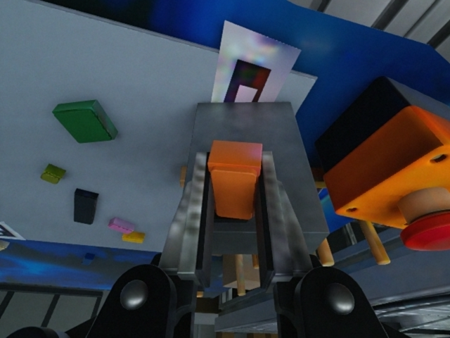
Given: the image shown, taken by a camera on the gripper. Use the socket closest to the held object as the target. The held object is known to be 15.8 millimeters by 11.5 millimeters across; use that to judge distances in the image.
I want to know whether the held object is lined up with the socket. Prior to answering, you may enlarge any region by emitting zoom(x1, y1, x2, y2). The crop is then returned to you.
zoom(160, 130, 330, 300)
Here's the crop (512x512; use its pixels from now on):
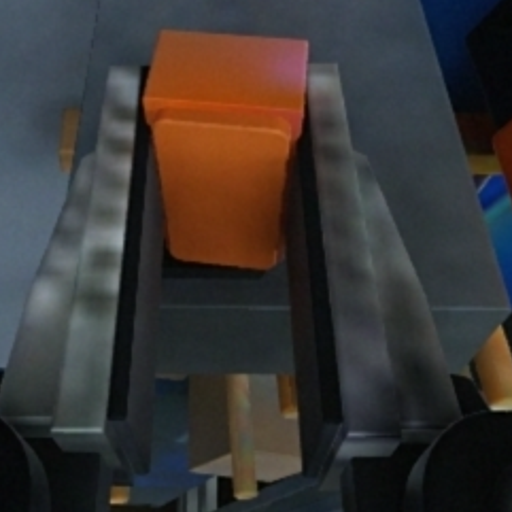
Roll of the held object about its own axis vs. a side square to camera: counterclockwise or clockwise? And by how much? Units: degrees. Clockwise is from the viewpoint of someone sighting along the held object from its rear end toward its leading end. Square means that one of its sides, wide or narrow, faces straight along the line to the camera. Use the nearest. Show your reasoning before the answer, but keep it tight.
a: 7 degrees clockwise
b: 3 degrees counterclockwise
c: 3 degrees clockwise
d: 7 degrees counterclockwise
Across its leading end, its midline runs from [170, 224] to [285, 237]
Square to the camera, that would run from [169, 230] to [285, 231]
So it's rolled about 7° clockwise
So: a
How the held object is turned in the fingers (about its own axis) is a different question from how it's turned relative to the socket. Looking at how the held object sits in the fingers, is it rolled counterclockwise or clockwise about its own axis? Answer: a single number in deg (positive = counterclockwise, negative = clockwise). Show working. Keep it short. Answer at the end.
Across its leading end, its midline runs from [170, 224] to [285, 237]
Square in the fingers, that would run from [169, 231] to [285, 230]
So it's rolled about 7° clockwise
So: -7
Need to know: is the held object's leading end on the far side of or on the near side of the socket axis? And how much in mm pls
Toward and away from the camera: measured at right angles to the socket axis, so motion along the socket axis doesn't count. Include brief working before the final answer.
Leading end at [227, 231], socket at [191, 221]
Gap along the axis ≈ 13.7 mm
Pushed straight in, it lands at [225, 275]
Its miss has a component of 55.0 px to the near side
Scale that way ≈ 5.69 px/mm
Offset = 55.0 / 5.69 = 9.7 mm
So: Near side, 9.7 mm
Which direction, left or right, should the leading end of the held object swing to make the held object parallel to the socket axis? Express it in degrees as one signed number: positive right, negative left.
-1
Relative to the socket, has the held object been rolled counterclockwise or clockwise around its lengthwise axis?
Clockwise
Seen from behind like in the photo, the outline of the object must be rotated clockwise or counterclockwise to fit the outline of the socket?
counterclockwise
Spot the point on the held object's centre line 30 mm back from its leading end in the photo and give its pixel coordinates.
[226, 86]
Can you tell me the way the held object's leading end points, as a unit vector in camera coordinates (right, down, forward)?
[0.04, 0.63, 0.78]
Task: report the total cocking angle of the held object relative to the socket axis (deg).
1 degree
